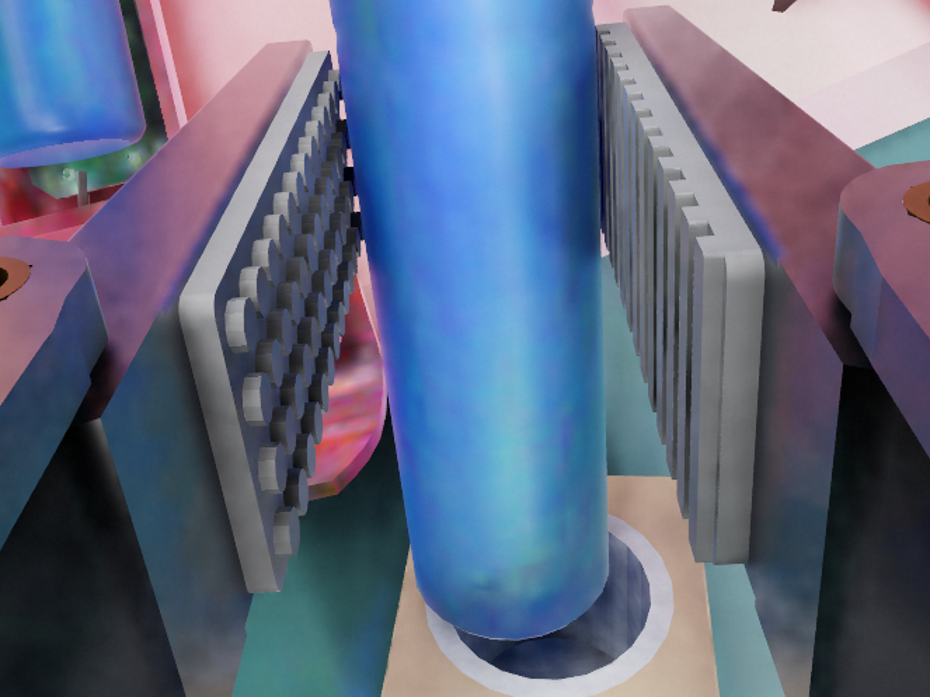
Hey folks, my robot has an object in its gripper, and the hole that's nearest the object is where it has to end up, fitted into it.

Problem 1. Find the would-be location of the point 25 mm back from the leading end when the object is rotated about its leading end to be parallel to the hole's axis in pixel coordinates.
(498, 426)
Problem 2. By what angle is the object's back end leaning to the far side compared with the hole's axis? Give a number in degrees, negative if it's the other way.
5
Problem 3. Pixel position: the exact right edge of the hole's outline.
(649, 585)
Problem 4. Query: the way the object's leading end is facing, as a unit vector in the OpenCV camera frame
[0.10, 0.87, 0.48]
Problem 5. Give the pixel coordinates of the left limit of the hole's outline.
(445, 596)
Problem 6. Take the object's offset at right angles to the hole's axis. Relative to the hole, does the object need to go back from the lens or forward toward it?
Forward toward the lens, 2.1 mm.
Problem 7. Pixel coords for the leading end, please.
(511, 574)
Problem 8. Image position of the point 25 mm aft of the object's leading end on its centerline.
(498, 415)
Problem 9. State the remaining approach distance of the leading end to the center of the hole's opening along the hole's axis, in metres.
0.0010 m
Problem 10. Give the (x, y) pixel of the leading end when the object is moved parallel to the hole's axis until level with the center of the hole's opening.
(512, 579)
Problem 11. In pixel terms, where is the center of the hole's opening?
(547, 590)
